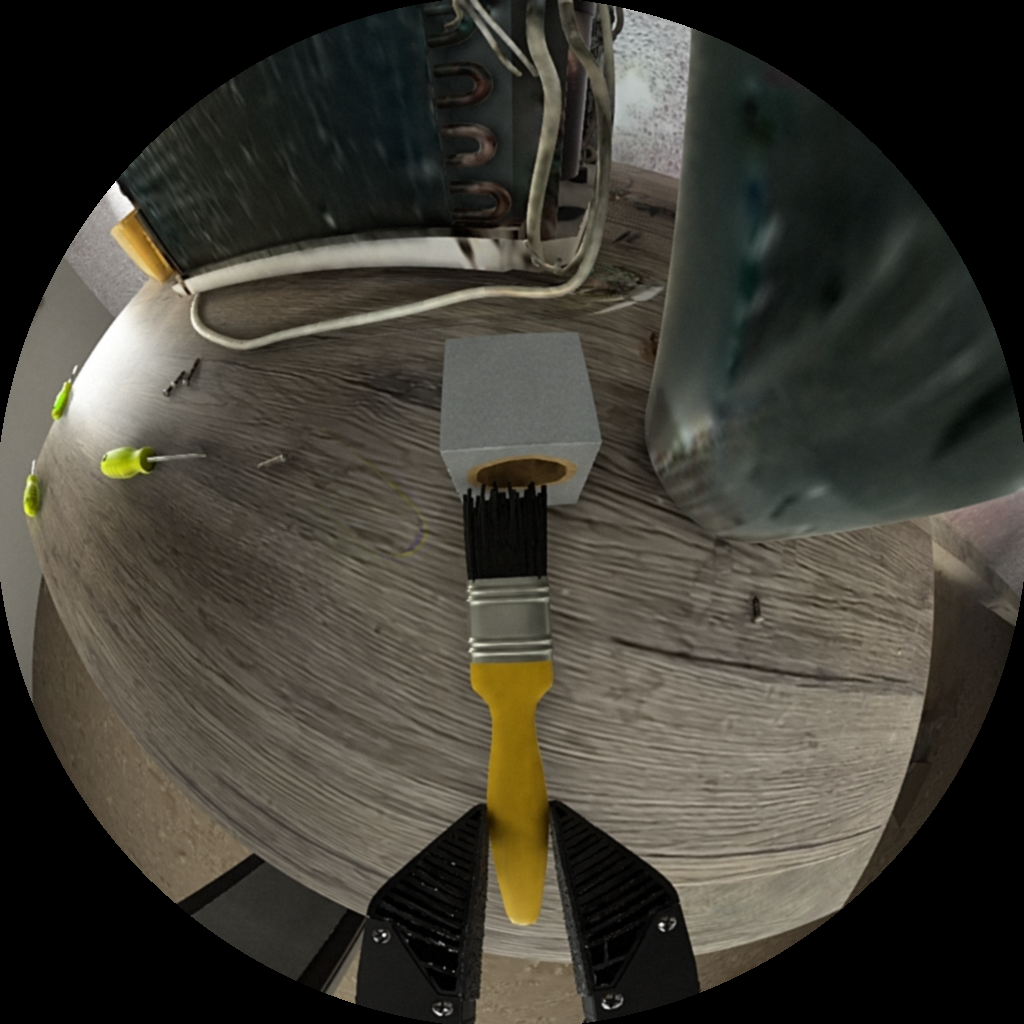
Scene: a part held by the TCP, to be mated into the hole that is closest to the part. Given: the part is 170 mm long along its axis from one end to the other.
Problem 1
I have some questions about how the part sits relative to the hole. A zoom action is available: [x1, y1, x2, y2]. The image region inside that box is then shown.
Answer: [340, 440, 730, 830]
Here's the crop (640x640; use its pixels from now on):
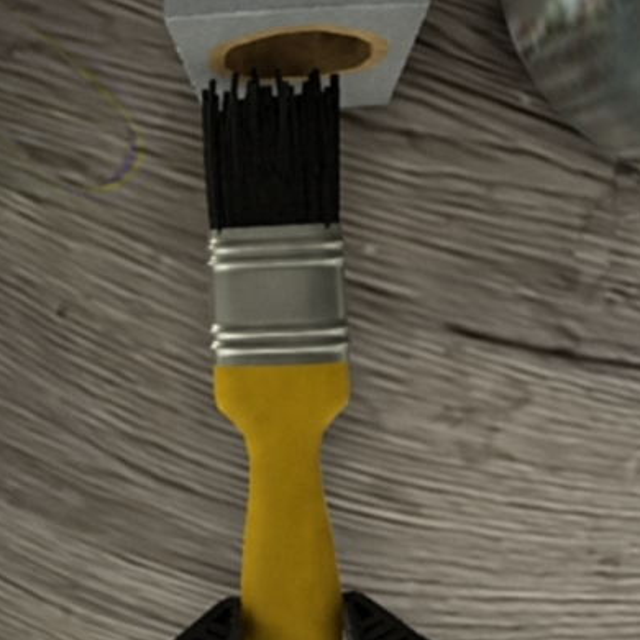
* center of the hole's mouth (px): (297, 55)
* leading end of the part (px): (268, 79)
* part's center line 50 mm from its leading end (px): (278, 326)
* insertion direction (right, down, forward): [-0.06, -0.95, 0.32]
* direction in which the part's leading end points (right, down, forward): [-0.04, -0.95, 0.31]
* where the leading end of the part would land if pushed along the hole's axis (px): (267, 62)
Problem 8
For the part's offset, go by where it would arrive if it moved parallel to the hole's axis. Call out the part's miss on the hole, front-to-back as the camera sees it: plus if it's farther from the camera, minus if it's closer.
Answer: +2.3 mm
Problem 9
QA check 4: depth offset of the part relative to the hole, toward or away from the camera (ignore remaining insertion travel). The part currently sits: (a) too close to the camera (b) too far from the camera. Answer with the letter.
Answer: b
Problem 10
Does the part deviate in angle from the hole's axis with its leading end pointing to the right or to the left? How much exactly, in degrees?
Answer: right, 1°
